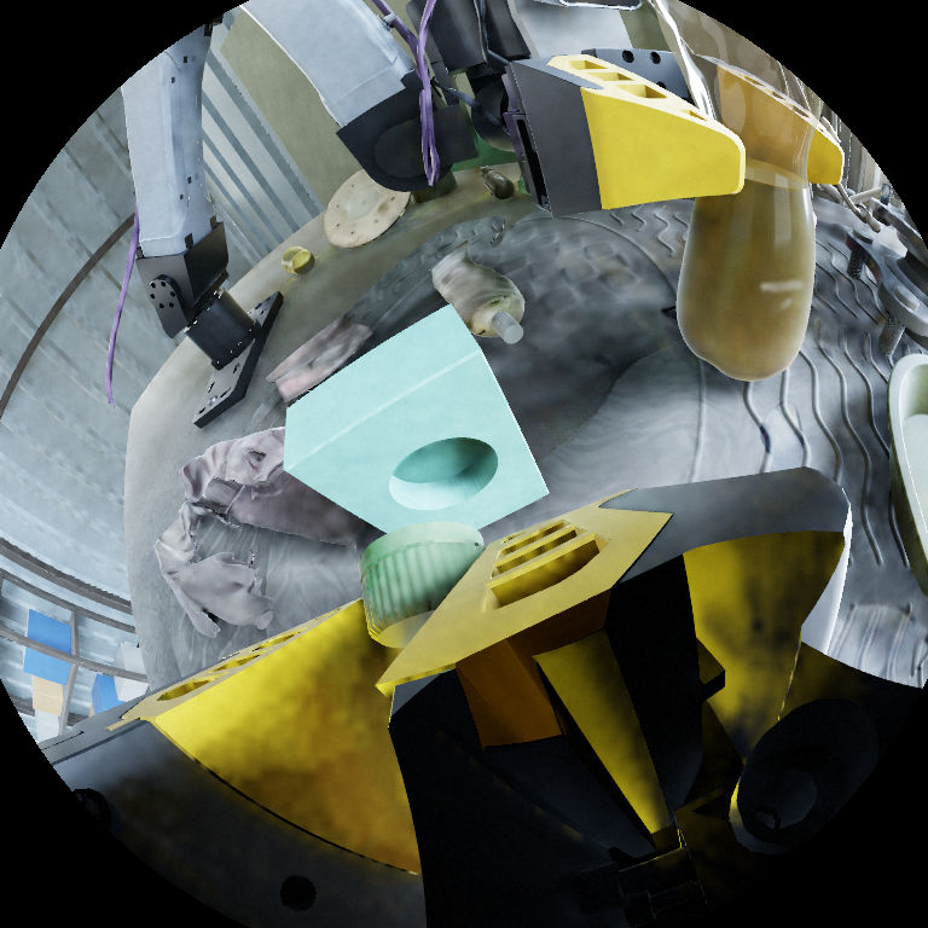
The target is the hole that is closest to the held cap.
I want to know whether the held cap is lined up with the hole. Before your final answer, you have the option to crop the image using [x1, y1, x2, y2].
[250, 320, 570, 640]
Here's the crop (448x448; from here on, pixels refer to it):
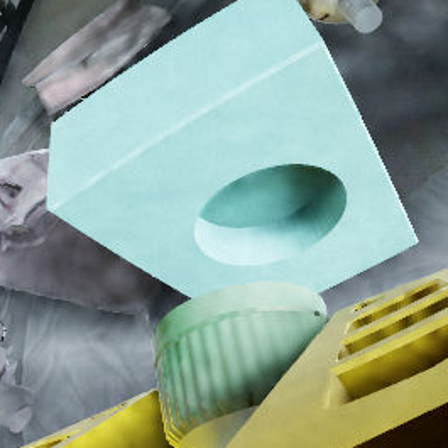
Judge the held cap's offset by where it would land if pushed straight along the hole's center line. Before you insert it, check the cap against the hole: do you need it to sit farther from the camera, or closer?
Farther
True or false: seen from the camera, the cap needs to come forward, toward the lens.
False
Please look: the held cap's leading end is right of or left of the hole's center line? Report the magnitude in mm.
Left, 11.3 mm
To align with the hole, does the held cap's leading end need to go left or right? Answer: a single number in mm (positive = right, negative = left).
11.3
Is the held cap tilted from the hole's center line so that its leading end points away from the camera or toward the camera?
Away
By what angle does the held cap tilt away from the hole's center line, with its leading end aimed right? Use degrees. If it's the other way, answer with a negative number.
1.0
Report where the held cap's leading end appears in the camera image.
(240, 333)
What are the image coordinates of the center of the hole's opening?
(272, 220)
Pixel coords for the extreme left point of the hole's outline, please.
(196, 243)
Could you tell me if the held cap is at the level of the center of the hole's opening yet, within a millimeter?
No
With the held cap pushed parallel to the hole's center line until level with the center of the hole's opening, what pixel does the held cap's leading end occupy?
(212, 226)
